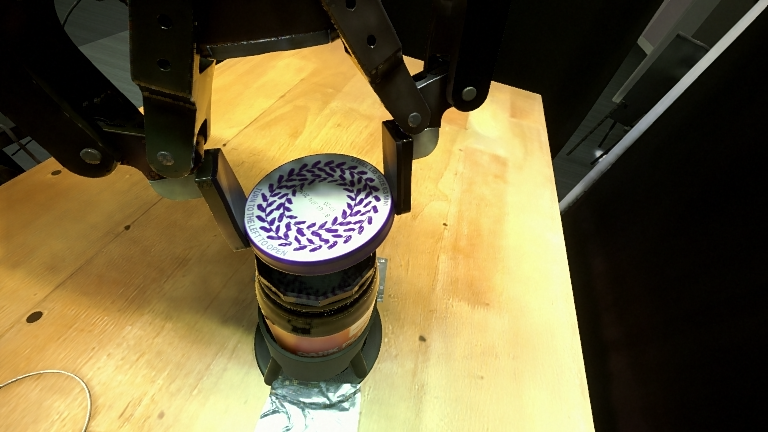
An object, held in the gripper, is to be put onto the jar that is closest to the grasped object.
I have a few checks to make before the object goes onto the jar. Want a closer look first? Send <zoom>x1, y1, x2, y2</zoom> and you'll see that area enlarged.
<zoom>220, 140, 440, 360</zoom>
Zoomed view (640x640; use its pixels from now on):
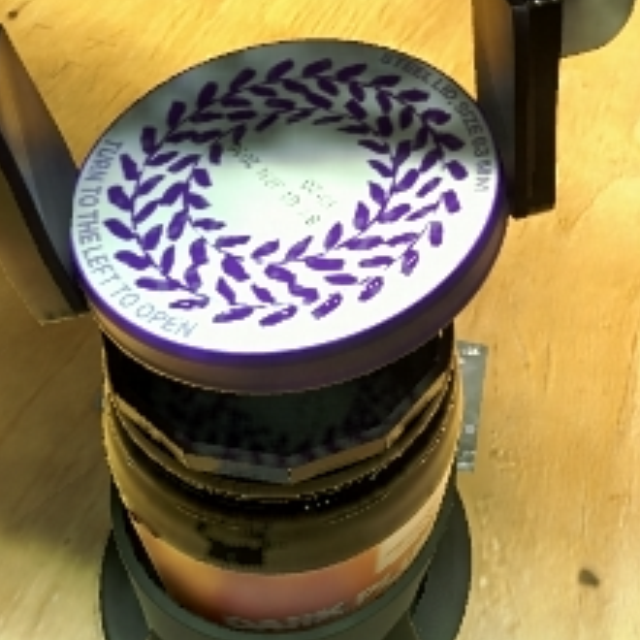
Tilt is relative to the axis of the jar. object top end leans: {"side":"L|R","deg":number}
{"side":"L","deg":9}
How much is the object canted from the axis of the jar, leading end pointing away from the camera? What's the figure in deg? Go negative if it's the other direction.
-2
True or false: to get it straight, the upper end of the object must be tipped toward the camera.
True
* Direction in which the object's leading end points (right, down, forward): [0.02, 0.64, 0.77]
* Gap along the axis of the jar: 20.3 mm
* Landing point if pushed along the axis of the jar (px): x=300, y=279
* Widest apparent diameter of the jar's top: 355 px
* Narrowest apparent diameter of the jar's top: 290 px
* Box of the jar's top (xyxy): [100, 173, 455, 465]
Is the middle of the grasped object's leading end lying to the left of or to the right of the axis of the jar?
Right
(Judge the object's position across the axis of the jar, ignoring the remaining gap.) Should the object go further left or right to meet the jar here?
left
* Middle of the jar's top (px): x=285, y=300
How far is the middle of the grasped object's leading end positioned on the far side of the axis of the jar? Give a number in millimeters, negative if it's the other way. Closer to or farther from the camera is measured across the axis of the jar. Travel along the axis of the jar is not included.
4.3
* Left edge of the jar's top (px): x=98, y=312
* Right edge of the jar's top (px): x=456, y=290
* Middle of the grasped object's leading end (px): x=298, y=205
